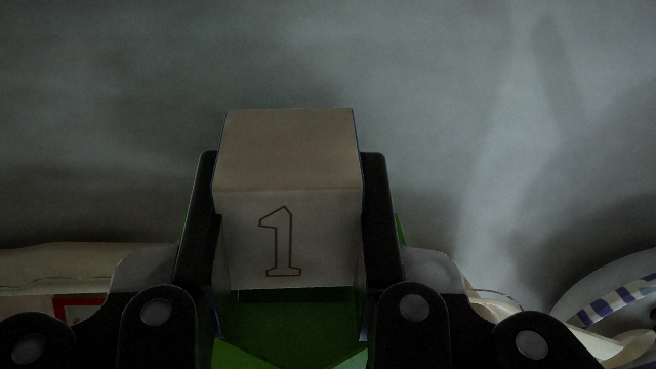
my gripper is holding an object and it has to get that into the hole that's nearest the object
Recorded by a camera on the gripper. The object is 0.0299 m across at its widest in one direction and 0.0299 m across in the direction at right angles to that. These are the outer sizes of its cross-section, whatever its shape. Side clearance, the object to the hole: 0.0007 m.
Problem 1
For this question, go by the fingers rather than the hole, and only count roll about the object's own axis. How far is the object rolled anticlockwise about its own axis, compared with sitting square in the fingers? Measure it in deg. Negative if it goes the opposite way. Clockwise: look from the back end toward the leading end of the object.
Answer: 0

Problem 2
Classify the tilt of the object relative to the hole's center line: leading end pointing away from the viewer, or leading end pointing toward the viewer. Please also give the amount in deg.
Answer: away, 1°

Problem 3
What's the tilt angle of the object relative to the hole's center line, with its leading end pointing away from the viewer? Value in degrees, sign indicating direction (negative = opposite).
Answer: 1

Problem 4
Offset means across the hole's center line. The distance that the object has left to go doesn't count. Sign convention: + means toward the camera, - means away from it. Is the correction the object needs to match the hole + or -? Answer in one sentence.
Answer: The correction is -.

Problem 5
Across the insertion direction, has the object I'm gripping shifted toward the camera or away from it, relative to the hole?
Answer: It has shifted toward the camera.

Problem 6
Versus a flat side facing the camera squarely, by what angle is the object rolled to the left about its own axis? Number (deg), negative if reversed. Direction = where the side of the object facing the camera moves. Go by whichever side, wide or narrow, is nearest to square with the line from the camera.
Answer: 3

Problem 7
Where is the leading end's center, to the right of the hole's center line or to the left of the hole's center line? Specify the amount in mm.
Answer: left, 1.6 mm

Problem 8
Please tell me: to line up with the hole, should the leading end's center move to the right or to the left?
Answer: right

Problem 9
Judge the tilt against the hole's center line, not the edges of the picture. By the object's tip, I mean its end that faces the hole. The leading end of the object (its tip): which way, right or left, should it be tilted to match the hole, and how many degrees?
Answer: Left, 7°

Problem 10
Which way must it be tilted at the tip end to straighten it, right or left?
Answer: left

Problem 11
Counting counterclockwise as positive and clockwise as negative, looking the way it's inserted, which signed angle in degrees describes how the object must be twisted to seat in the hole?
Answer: 3°

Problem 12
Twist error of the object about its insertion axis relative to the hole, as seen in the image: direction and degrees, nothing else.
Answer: clockwise 3°

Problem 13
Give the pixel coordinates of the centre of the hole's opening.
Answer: x=298, y=256

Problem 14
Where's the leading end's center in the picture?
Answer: x=294, y=242

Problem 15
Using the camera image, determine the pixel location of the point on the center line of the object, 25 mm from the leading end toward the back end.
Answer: x=289, y=161

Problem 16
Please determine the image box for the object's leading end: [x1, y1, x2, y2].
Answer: [227, 201, 359, 291]

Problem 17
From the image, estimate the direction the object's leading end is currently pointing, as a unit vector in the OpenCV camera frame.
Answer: [0.00, 0.78, 0.63]

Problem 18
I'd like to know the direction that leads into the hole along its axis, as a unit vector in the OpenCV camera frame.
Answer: [-0.12, 0.78, 0.61]

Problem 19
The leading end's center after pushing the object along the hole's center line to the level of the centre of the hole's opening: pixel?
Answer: x=291, y=268

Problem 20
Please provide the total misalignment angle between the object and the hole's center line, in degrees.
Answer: 7°
